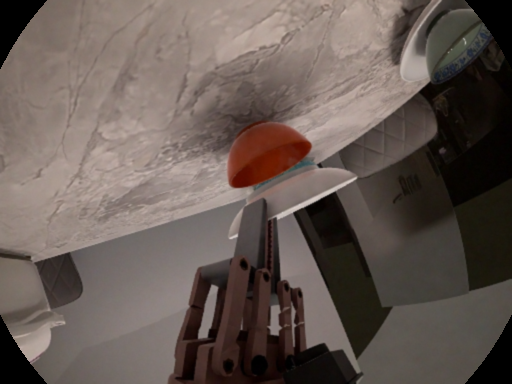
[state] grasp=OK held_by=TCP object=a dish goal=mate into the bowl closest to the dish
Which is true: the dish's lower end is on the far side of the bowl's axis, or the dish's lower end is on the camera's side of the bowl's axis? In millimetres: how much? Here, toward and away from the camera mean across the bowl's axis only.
Hard to tell from this view: somewhere between 32.0 mm to the camera's side and 12.0 mm to the camera's side. I'd look again from closer, or from another side.
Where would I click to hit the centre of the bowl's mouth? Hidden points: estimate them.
(271, 167)
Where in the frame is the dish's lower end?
(282, 184)
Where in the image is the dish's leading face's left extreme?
(247, 201)
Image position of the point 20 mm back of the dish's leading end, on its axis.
(289, 200)
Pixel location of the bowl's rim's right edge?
(310, 148)
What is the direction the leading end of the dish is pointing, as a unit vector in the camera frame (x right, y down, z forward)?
[-0.41, -0.89, 0.19]
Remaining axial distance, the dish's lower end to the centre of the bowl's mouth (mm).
28.7 mm
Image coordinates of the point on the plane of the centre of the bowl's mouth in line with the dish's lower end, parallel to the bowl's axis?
(270, 162)
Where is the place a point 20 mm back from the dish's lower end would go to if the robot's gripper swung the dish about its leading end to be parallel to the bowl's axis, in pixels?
(289, 200)
